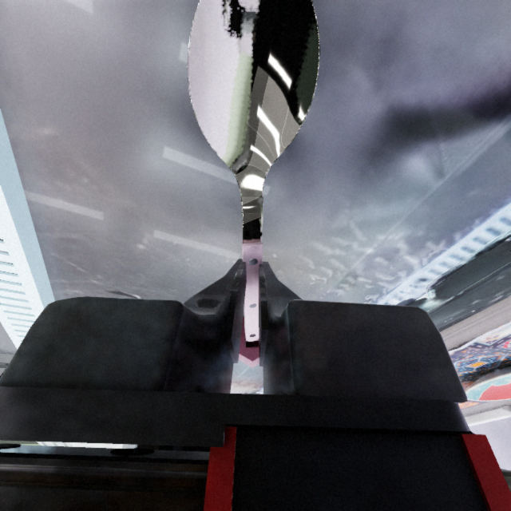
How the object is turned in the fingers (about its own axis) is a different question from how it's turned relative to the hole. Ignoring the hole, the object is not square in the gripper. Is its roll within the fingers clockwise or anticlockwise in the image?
Anticlockwise

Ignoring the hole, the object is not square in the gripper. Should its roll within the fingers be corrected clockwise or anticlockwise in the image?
Clockwise

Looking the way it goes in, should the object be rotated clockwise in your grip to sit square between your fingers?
Yes

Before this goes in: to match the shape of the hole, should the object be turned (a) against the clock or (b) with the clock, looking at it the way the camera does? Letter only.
b

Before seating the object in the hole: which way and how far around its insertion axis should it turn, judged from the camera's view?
clockwise 7°

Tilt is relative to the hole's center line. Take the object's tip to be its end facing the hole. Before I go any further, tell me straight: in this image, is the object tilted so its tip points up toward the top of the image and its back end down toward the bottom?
No

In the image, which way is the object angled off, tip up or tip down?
Tip down

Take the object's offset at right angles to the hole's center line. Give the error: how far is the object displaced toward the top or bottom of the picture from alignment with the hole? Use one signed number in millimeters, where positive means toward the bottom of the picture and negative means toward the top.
-3.7 mm

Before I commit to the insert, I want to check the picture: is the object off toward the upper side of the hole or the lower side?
It's off toward the upper side in the picture.

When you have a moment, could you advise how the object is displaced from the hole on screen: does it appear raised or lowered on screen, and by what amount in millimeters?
Raised, 3.7 mm
